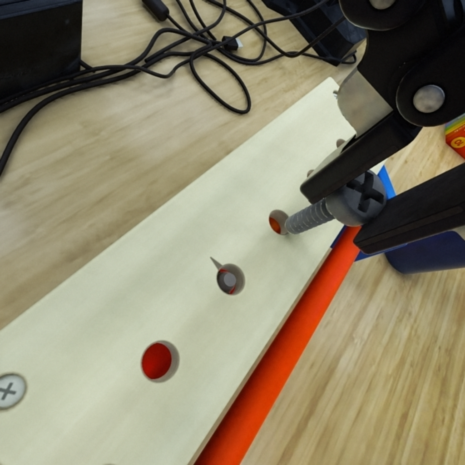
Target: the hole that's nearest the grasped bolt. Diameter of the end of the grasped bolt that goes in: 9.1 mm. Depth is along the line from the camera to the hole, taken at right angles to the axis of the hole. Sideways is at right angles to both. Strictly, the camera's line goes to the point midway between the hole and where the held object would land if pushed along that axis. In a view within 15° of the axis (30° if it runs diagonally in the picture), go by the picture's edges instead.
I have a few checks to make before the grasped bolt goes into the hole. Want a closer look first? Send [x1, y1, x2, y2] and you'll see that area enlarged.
[260, 180, 360, 280]
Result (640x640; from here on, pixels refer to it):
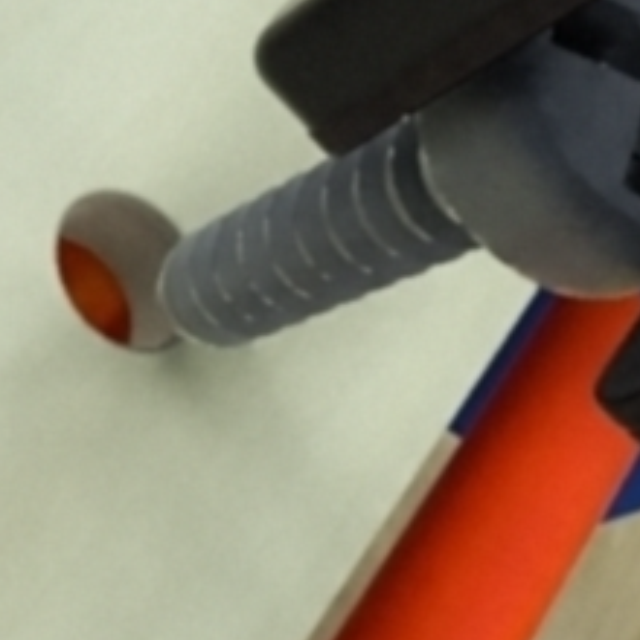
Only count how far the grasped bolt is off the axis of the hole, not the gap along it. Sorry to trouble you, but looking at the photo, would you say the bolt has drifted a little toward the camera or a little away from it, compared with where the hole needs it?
away
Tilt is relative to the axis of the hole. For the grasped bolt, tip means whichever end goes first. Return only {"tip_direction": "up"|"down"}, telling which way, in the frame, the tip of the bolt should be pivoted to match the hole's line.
{"tip_direction": "down"}
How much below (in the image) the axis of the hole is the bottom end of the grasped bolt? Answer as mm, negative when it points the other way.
4
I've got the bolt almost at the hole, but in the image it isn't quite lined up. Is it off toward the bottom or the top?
bottom
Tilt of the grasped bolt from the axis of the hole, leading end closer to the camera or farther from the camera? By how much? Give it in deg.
11.1° farther
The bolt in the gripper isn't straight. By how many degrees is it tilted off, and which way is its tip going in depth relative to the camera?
11.1°, tip away from the camera
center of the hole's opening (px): [128, 269]
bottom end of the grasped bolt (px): [189, 301]
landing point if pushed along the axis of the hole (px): [168, 313]
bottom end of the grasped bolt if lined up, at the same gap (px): [149, 256]
